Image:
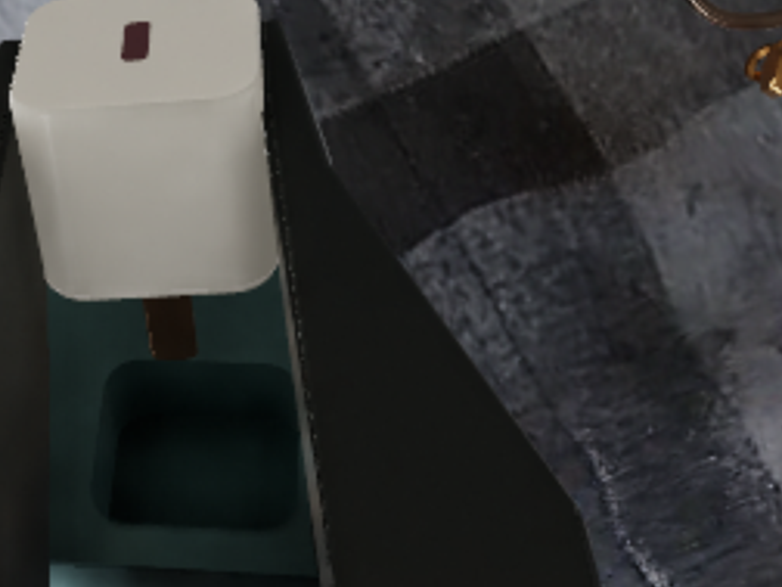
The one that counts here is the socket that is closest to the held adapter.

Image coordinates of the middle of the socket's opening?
[196, 440]
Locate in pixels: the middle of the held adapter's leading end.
[176, 322]
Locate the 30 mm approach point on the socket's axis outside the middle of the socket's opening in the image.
[176, 321]
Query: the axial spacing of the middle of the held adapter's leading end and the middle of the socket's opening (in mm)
17.4
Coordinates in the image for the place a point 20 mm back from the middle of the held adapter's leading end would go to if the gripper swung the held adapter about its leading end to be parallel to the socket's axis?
[161, 234]
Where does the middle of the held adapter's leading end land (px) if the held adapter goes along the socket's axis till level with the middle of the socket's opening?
[188, 389]
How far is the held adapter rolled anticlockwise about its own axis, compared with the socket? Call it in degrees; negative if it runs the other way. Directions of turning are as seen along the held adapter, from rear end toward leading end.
4
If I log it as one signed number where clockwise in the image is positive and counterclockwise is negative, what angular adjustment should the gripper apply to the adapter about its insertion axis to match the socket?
4°
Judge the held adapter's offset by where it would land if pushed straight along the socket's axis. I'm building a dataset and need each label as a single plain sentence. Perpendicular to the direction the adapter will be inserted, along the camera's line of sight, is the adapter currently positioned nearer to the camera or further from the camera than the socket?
It is positioned further from the camera.
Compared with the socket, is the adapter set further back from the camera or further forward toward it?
Further back
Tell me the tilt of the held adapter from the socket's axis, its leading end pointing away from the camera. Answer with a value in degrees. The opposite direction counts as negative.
-14
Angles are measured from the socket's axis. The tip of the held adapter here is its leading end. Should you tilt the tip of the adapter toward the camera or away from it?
away
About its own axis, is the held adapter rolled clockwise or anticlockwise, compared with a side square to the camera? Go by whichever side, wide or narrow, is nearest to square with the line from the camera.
Clockwise
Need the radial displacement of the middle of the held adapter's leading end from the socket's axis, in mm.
8.1
